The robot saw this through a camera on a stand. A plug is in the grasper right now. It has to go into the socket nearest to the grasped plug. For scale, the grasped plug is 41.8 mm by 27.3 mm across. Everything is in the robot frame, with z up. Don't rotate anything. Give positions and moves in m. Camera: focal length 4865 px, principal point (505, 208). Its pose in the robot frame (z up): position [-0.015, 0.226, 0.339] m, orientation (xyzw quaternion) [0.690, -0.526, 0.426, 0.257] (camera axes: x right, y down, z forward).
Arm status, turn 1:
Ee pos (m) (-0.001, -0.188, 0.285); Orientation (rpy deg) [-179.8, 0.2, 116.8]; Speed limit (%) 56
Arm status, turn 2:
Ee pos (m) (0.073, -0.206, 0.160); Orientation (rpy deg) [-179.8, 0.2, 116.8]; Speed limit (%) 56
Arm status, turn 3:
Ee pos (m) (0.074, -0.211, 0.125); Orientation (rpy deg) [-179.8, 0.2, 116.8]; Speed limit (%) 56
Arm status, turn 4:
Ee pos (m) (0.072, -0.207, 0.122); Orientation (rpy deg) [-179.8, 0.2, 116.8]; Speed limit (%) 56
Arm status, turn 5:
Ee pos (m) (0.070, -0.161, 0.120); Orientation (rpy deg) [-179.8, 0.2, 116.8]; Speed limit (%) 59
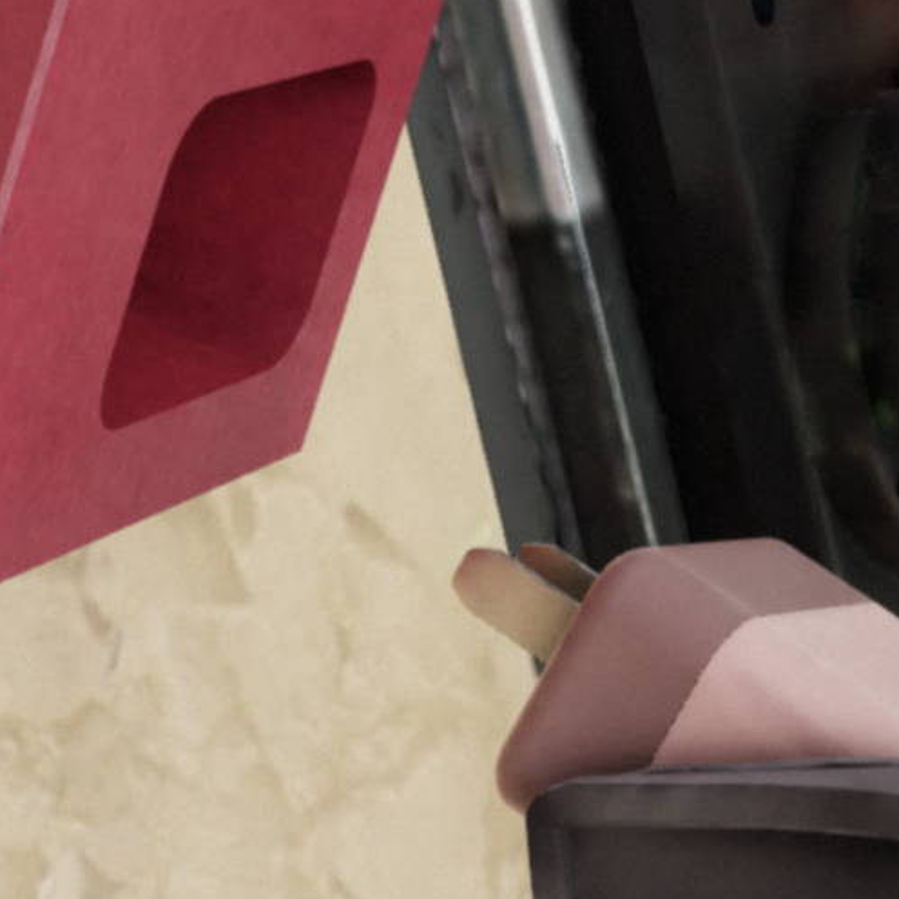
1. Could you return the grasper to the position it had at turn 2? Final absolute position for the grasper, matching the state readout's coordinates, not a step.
(0.073, -0.206, 0.160)

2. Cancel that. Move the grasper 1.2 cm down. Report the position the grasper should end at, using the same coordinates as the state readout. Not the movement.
(0.070, -0.161, 0.108)

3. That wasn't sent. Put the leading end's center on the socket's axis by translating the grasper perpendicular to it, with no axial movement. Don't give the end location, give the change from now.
(0.012, 0.025, 0.015)
